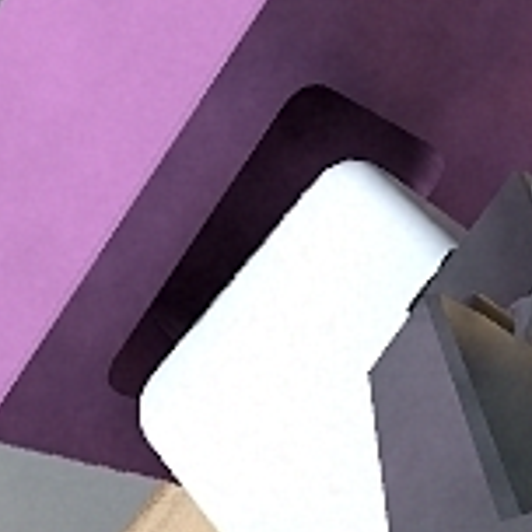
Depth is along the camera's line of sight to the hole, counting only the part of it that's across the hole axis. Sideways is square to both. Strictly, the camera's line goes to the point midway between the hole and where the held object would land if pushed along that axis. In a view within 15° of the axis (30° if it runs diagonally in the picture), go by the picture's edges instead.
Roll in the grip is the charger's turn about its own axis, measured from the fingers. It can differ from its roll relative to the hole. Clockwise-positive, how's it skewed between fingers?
+7°
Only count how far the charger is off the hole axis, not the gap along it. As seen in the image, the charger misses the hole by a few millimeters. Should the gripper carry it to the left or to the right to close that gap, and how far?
To the right, 2.3 mm
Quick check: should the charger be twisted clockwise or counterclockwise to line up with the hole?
counterclockwise
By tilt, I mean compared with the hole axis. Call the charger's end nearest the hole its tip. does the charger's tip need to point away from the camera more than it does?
yes
